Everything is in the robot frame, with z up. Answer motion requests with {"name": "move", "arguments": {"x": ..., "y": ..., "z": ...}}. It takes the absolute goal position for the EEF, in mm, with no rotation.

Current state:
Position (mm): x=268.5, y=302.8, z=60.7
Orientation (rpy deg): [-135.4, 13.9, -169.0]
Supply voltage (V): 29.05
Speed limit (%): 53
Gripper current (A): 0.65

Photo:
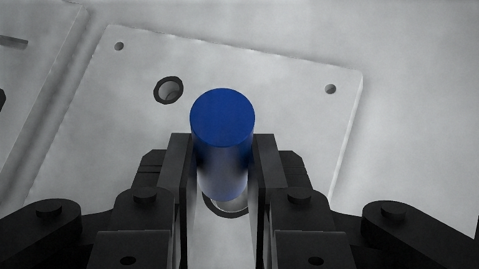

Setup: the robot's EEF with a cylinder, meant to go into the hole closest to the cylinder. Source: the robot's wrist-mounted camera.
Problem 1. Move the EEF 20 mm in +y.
{"name": "move", "arguments": {"x": 268.5, "y": 322.8, "z": 60.7}}
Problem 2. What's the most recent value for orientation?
[-135.4, 13.9, -169.0]
